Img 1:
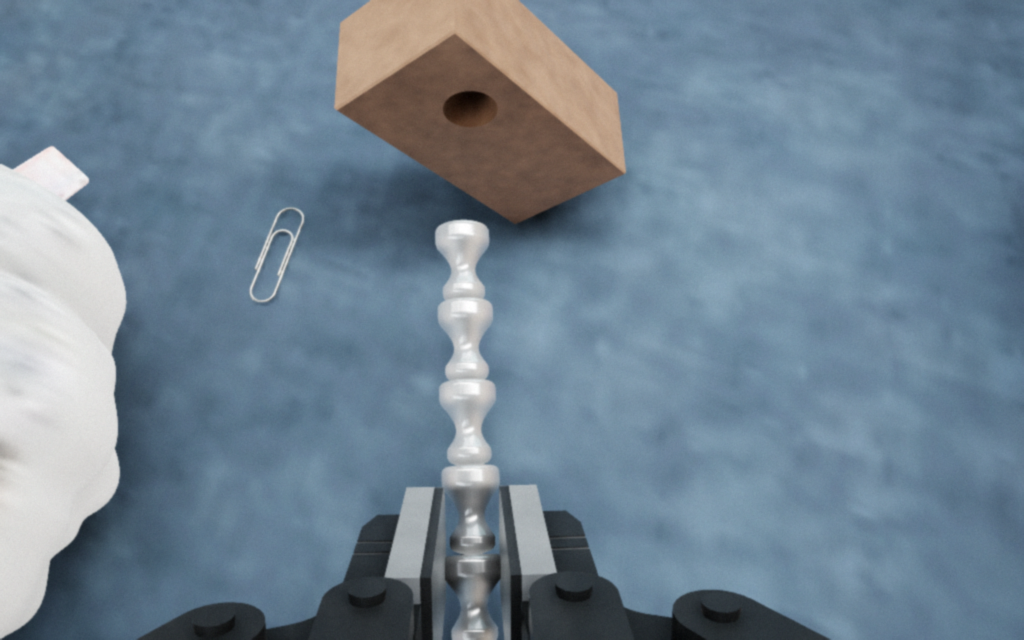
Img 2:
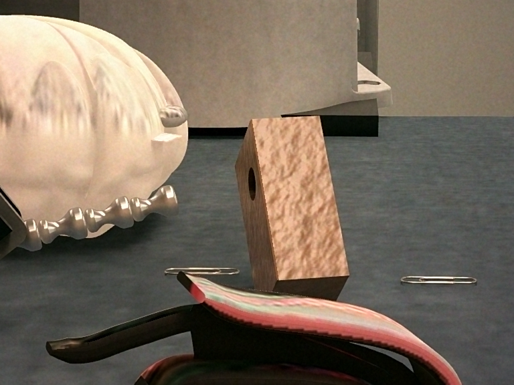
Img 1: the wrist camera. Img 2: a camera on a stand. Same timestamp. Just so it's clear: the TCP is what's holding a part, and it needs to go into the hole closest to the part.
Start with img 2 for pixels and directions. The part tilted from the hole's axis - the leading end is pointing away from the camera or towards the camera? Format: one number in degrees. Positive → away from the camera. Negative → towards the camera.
-2
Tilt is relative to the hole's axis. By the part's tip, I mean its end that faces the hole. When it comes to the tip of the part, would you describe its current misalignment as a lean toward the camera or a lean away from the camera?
Toward
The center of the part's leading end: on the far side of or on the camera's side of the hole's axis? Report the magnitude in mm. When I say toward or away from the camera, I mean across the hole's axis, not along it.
far side, 3 mm
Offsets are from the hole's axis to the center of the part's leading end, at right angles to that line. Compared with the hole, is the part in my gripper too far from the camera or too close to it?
It's too far from the camera.
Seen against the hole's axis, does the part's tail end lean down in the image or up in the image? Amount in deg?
down, 11°
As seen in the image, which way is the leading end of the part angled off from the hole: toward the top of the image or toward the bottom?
top
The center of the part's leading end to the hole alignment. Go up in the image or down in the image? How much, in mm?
up, 4 mm
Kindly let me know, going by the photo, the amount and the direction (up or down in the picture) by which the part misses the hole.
Down, 4 mm
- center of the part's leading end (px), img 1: [461, 227]
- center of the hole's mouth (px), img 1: [470, 109]
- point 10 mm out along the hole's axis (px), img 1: [471, 147]
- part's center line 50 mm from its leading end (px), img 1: [469, 476]
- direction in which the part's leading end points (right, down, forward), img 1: [-0.04, -0.97, 0.25]
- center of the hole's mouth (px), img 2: [252, 184]
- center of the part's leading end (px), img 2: [175, 199]
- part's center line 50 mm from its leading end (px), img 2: [33, 235]
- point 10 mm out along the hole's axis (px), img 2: [223, 185]
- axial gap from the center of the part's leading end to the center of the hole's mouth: 27 mm
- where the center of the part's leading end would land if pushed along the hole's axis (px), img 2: [250, 195]
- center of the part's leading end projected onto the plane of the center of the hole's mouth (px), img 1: [460, 123]
